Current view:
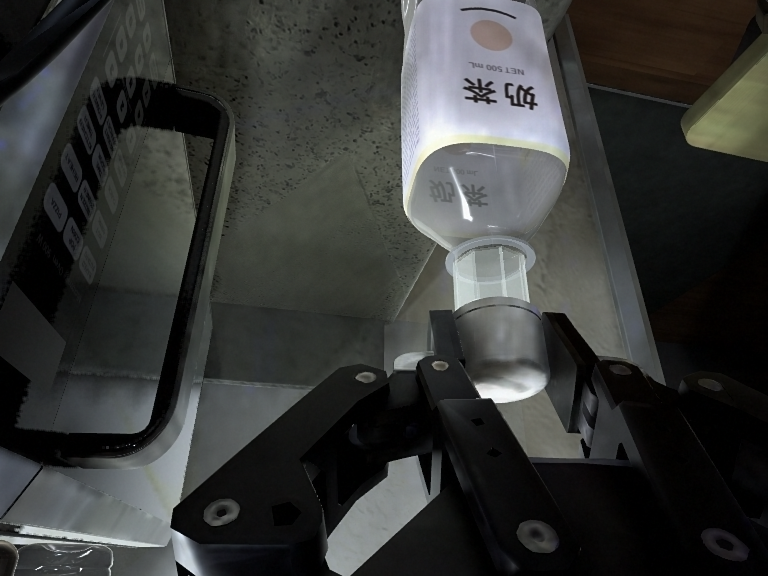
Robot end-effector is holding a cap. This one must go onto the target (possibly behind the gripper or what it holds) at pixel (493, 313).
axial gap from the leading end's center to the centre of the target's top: 4.4 mm
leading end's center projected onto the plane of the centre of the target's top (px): (492, 310)
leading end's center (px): (493, 322)
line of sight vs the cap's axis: 59°
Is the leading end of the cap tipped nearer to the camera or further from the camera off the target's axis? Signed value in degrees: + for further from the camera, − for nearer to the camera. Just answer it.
+7
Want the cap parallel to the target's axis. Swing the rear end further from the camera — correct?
yes
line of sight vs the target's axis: 65°
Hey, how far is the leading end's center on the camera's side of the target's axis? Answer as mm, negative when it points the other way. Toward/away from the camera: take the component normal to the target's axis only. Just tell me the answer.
+2.5
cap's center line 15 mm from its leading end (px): (497, 362)
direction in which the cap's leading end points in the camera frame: [0.04, -0.82, 0.58]
